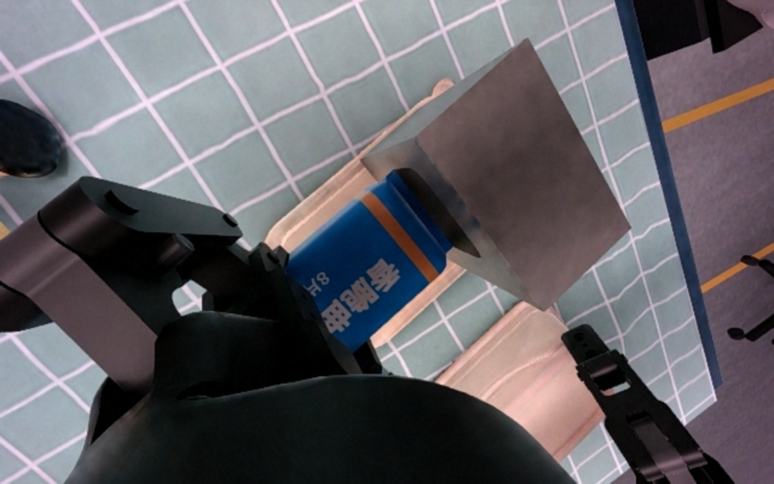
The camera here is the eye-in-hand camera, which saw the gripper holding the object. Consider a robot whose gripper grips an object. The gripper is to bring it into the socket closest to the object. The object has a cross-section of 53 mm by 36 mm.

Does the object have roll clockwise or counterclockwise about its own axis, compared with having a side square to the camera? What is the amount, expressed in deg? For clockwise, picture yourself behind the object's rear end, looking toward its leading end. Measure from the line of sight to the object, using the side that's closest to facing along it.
16° clockwise
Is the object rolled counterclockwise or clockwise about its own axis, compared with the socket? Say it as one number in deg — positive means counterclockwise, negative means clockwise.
1
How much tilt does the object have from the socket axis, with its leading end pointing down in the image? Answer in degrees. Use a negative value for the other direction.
1
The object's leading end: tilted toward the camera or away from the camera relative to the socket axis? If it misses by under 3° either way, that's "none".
none
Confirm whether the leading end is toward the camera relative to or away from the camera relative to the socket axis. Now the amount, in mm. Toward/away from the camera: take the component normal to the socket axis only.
Hard to tell from this view: somewhere between 7.0 mm toward and 5.0 mm away. A closer look or another angle would help.
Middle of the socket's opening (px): (435, 212)
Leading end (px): (424, 209)
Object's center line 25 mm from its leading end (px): (387, 242)
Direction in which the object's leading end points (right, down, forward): [0.75, -0.66, 0.07]
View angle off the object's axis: 77°
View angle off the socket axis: 77°
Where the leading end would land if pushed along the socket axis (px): (429, 205)
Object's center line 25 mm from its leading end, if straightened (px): (387, 243)
